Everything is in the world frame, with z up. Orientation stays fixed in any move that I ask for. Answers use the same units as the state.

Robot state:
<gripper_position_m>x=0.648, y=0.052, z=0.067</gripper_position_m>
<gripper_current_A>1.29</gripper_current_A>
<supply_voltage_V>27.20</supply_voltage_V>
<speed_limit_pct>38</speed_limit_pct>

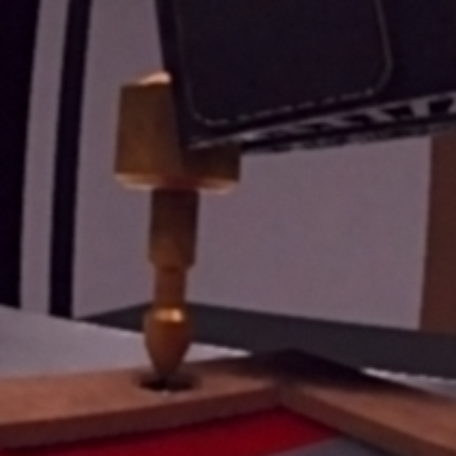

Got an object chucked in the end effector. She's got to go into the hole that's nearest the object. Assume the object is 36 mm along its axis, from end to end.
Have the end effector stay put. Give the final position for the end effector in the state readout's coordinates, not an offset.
x=0.648, y=0.052, z=0.067
